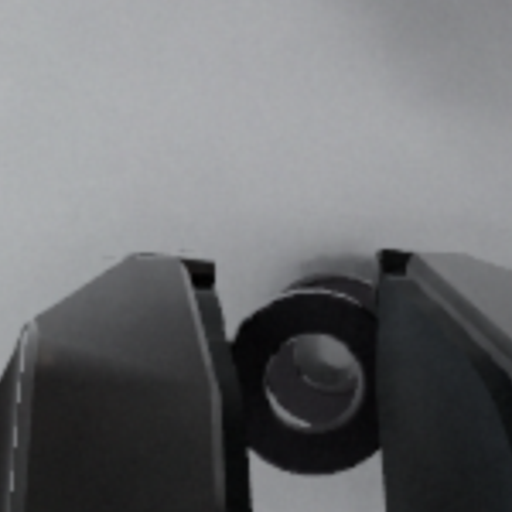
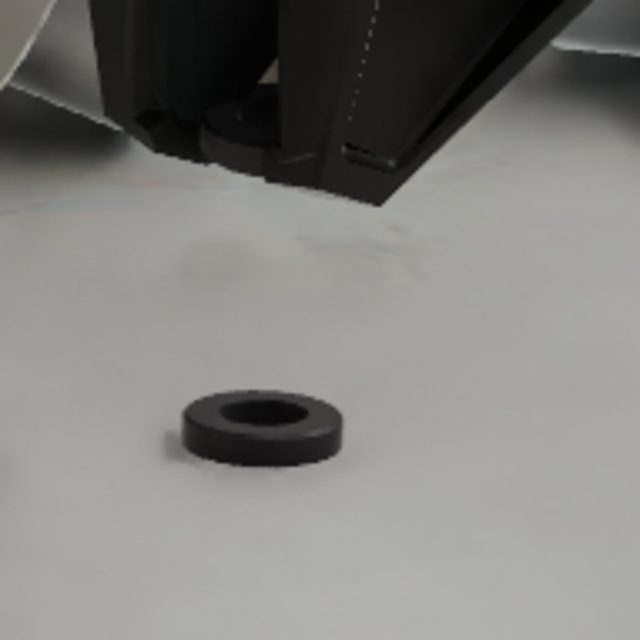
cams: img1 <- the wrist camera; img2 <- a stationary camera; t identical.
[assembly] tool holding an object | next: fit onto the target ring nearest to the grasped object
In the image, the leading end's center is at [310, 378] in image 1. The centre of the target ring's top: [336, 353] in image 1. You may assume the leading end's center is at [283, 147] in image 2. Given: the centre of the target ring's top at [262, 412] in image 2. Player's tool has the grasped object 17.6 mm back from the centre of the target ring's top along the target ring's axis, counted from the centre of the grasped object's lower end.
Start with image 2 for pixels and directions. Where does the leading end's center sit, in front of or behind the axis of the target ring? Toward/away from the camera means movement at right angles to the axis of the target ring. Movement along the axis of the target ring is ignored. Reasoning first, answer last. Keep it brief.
Image 2: leading end at [283, 147], target ring at [262, 412]
Image 1: leading end at [310, 378], target ring at [336, 353]
Let g be the gap along the axis, d the offset away from image 2's camera, and s the offset to the right in image 2
s ≈ 0.7 mm
In image 2 it looks 15.2 mm out along the axis: 0.96 g + 0.29 d = 15.2
In image 1 it looks 0.2 mm out along the axis: 0.31 g + 0.93 d + 0.19 s = 0.2
Solving: g = 17.6 mm, d = -5.8 mm
Answer: In front
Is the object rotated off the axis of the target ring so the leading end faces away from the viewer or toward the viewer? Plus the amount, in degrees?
8° away
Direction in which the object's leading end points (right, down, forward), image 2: [0.01, 0.88, 0.47]
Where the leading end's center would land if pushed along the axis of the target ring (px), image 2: [274, 441]
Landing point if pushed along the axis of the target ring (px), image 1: [261, 302]
